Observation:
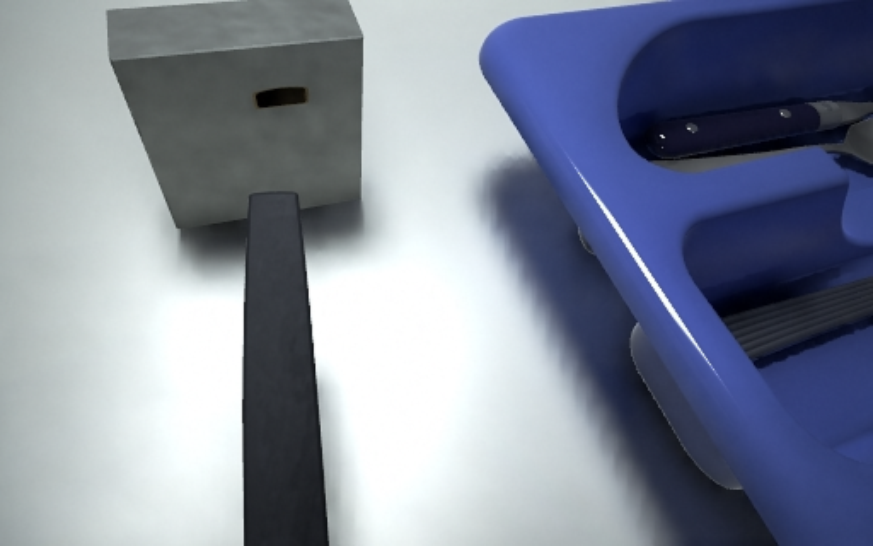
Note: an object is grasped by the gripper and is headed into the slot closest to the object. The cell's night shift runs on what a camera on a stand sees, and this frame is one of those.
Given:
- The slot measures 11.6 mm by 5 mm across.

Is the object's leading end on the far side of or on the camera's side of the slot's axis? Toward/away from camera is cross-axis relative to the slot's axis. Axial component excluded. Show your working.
Leading end at x=273, y=192, slot at x=281, y=97
Gap along the axis ≈ 32.8 mm
Pushed straight in, it lands at x=248, y=87
Its miss has a component of 14.8 px towards the camera
Scale that way ≈ 3.58 px/mm
Offset = 14.8 / 3.58 = 4.1 mm
Answer: camera's side
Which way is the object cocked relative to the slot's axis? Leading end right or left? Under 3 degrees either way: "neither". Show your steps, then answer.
Leading end at x=273, y=192
50 mm back along its center line: x=282, y=450
If it were straight, that would be at x=329, y=427
The difference has a component of 55.5 px left
At about 6.47 px/mm, that's 55.5 / 6.47 = 8.6 mm
Its rear end leans asin(8.6 / 50) = 10° that way, so its leading end points right
Answer: right
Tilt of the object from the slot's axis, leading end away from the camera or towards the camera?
towards
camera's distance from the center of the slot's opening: 14.8 cm
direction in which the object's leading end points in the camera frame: [-0.14, -0.91, 0.40]
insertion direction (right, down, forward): [-0.32, -0.80, 0.51]
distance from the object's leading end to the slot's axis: 7.8 mm
